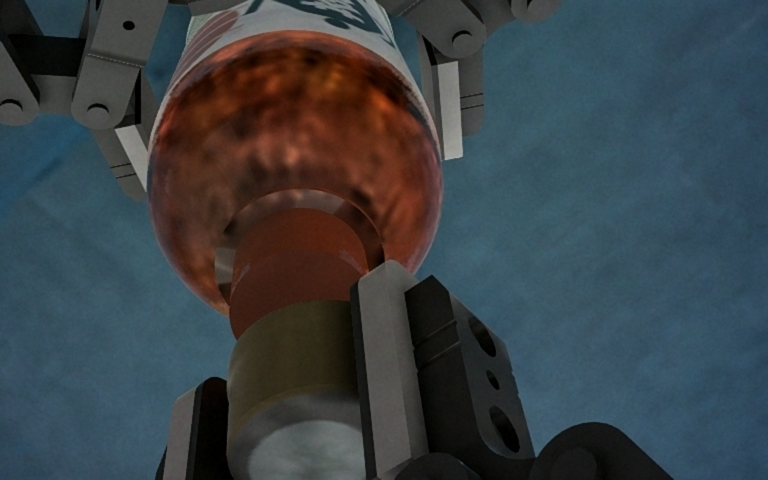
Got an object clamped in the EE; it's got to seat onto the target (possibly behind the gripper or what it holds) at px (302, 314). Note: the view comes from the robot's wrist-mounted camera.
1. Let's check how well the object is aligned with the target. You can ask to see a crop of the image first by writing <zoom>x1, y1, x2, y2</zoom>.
<zoom>140, 90, 530, 480</zoom>
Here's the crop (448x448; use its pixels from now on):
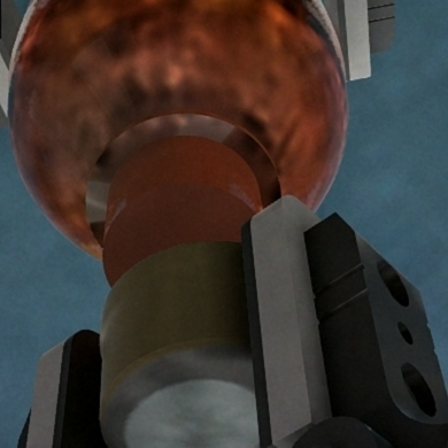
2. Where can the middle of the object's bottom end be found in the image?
(214, 322)
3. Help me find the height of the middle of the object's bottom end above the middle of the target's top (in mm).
15.1 mm
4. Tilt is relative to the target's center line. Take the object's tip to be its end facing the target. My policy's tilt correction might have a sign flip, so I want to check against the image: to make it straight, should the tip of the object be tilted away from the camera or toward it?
The tip should be tilted away from the camera.
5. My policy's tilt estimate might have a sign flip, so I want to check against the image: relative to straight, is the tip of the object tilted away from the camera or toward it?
The tip is tilted toward the camera.
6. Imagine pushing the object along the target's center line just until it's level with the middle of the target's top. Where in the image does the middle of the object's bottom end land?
(209, 265)
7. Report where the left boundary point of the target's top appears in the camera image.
(101, 263)
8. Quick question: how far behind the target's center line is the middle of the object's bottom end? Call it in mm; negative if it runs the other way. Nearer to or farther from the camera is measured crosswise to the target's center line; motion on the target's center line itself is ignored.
1.7
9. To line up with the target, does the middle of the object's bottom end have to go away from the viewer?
no
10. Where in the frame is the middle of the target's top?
(186, 257)
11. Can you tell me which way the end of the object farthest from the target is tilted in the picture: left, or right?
Left
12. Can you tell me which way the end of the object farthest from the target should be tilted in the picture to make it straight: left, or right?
Right
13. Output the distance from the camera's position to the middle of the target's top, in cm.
16.0 cm
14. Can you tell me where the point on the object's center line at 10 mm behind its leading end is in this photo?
(215, 378)
